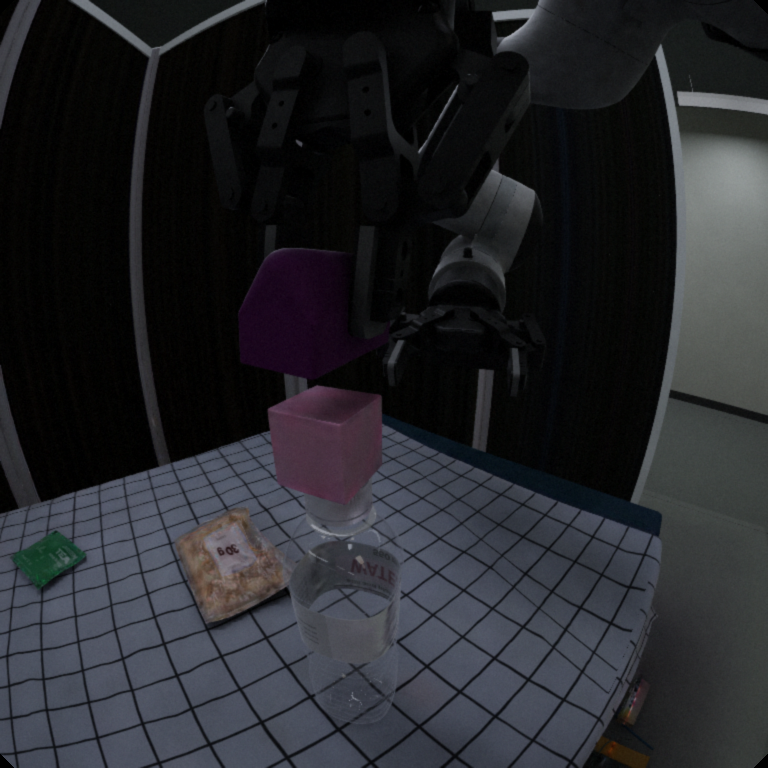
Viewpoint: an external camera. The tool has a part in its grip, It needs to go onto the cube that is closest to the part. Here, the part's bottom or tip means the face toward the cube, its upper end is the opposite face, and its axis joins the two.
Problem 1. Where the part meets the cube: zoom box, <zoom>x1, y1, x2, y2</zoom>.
<zoom>190, 230, 440, 480</zoom>
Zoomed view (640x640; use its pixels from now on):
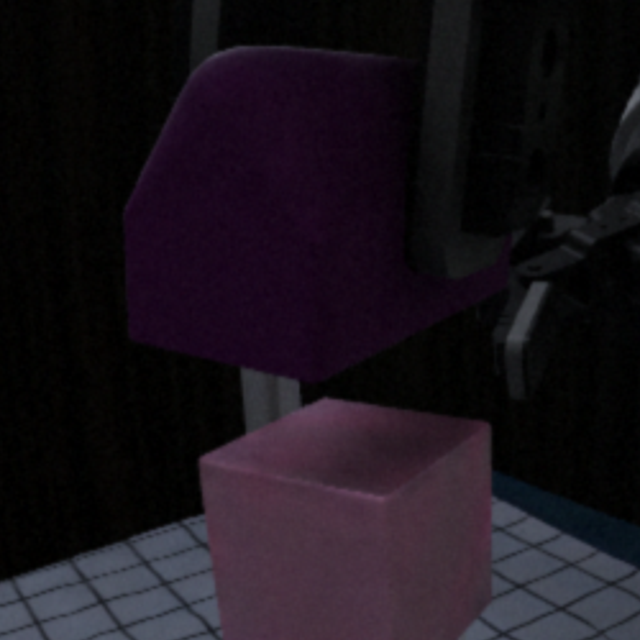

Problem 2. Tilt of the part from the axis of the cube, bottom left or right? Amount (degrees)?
left, 4 degrees

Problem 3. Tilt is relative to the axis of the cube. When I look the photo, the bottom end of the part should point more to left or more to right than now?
right

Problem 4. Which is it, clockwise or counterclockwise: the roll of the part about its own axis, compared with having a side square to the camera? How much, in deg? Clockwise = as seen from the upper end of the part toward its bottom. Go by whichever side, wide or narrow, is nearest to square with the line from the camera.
clockwise, 30 degrees

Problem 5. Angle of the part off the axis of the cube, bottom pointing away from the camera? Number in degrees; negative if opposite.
4

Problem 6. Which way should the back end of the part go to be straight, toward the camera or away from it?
Away from the camera, by 4°.

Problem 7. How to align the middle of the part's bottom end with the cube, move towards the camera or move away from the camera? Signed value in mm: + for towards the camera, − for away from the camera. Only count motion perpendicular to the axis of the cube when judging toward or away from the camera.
0.2

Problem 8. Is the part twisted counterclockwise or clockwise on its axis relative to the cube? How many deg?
counterclockwise, 2 degrees

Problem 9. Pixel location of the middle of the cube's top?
x=349, y=438

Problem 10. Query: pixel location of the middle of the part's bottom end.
x=339, y=308

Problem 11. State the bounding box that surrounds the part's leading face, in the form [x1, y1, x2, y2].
[121, 259, 510, 387]

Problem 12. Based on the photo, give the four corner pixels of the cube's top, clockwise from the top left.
x=193, y=457, x=322, y=394, x=494, y=419, x=386, y=497

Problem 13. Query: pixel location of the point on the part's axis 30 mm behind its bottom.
x=350, y=108

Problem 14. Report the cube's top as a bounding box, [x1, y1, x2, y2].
[193, 394, 494, 497]

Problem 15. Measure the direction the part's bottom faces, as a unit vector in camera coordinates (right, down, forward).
[-0.09, 0.94, 0.34]

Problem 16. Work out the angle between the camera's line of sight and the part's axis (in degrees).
75 degrees

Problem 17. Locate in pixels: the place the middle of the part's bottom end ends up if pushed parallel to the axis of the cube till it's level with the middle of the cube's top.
x=345, y=437

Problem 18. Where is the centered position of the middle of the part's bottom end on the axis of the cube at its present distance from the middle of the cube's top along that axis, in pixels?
x=344, y=308
